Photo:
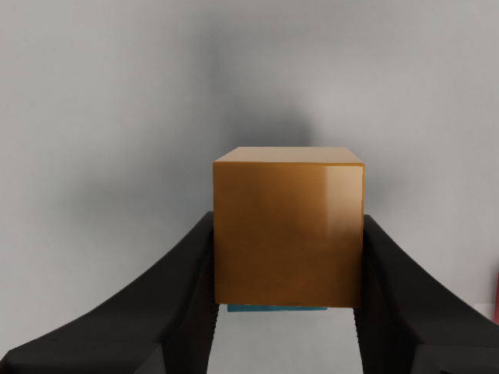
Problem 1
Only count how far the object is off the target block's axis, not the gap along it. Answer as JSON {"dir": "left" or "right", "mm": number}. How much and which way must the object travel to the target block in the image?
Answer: {"dir": "left", "mm": 10.8}
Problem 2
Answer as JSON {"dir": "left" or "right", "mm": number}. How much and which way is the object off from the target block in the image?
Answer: {"dir": "right", "mm": 10.8}
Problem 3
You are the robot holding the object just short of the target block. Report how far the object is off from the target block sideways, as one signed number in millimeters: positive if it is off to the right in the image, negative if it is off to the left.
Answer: +10.8 mm
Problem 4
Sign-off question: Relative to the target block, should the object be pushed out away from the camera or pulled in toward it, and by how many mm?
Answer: Out away from the camera, 24.6 mm
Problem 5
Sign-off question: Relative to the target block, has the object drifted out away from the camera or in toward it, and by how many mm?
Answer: In toward the camera, 24.6 mm
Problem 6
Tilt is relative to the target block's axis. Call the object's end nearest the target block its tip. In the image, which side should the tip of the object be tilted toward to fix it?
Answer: Left
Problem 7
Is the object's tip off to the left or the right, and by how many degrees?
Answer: The right, 7°
